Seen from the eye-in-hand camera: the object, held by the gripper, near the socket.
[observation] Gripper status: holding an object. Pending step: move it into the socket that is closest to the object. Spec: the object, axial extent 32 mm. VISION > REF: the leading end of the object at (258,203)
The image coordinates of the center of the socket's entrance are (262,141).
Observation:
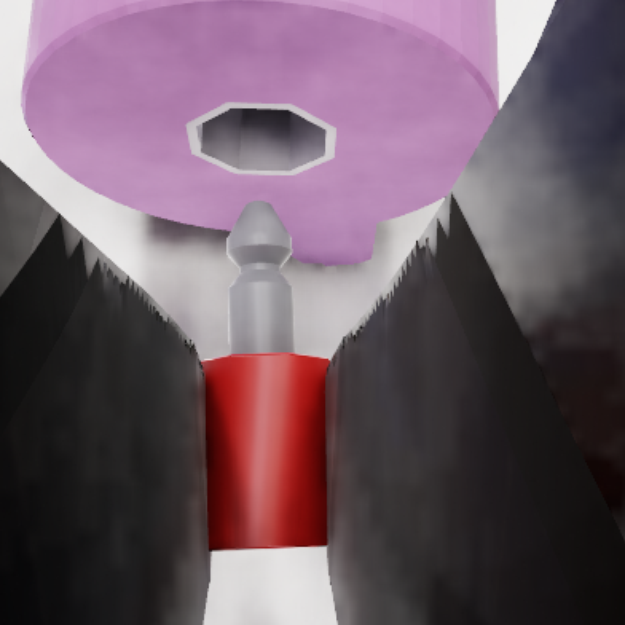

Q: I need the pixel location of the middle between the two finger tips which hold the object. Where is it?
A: (261,343)
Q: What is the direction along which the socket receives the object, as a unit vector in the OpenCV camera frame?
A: [0.02, -0.95, 0.30]
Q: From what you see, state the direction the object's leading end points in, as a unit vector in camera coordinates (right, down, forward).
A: [-0.03, -0.98, 0.18]
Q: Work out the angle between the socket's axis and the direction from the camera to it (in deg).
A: 62°
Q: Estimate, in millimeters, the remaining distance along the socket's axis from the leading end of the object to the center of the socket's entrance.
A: 8 mm
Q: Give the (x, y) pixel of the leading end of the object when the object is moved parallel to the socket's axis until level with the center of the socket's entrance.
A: (261,122)
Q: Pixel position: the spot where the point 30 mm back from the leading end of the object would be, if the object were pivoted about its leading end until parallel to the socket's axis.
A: (244,528)
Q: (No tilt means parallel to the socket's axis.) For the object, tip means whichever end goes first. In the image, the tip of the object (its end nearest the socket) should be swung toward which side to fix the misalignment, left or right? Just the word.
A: right
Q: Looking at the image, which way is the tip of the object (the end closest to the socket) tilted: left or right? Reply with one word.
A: left
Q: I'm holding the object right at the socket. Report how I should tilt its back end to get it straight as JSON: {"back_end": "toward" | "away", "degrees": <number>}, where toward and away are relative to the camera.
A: {"back_end": "toward", "degrees": 7}
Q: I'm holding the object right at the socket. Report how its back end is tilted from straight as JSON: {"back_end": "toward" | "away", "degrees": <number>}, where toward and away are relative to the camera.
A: {"back_end": "away", "degrees": 7}
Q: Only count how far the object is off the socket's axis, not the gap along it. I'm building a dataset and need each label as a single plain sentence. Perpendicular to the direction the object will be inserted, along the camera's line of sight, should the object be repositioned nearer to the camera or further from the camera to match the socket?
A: It should be repositioned further from the camera.
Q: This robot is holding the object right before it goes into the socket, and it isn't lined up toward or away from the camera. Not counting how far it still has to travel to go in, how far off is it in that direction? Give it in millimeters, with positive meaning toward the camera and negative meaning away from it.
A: +4 mm
